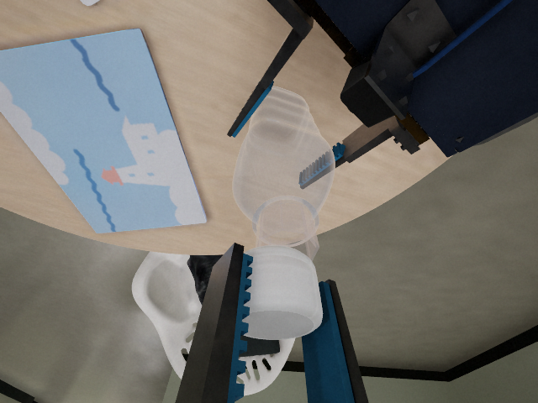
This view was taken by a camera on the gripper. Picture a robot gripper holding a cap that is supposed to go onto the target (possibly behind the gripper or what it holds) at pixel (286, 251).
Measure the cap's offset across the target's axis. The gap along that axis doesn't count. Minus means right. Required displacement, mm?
-5.9 mm
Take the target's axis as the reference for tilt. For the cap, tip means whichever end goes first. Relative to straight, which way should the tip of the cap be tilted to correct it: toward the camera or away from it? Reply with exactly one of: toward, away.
away
